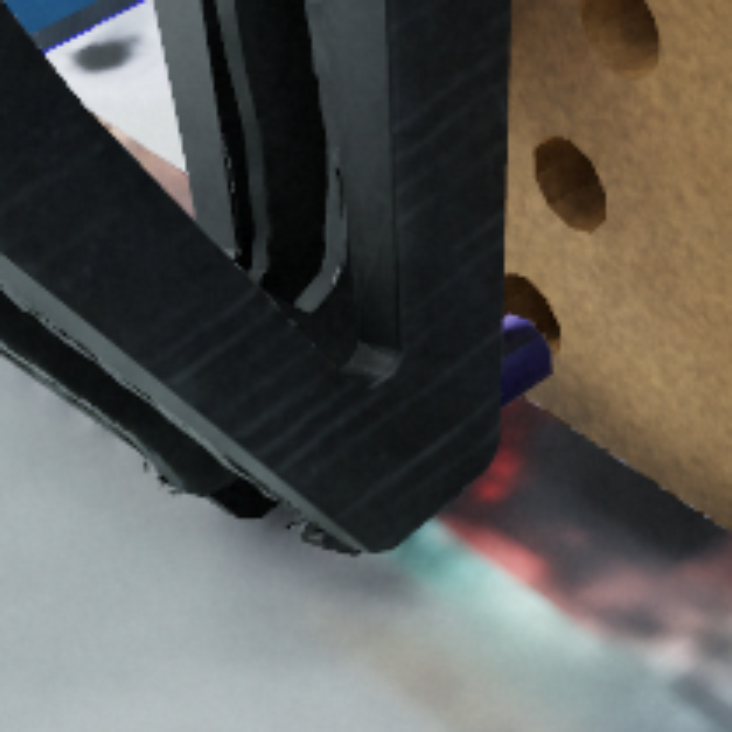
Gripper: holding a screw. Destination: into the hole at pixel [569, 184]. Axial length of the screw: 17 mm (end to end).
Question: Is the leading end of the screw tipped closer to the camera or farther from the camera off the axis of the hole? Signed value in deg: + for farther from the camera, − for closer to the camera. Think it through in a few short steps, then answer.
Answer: Leading end at (532, 344)
10 mm back along its center line: (415, 420)
If it were straight, that would be at (414, 416)
The difference has a component of 0.9 px farther from the camera
At about 7.0 px/mm, that's 0.9 / 7.0 = 0.1 mm
Its rear end leans asin(0.1 / 10) = 1° that way, so its leading end points closer to the camera
=> -1
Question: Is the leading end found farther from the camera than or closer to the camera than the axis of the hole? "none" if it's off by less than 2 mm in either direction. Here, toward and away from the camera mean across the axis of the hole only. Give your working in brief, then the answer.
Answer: Leading end at (532, 344), hole at (569, 184)
Gap along the axis ≈ 6.8 mm
Pushed straight in, it lands at (609, 296)
Its miss has a component of 23.6 px farther from the camera
Scale that way ≈ 8.33 px/mm
Offset = 23.6 / 8.33 = 2.8 mm
=> Farther
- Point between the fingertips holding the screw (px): (351, 466)
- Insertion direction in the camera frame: [0.80, -0.48, 0.37]
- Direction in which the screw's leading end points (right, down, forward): [0.79, -0.50, 0.35]
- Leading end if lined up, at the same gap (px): (490, 230)
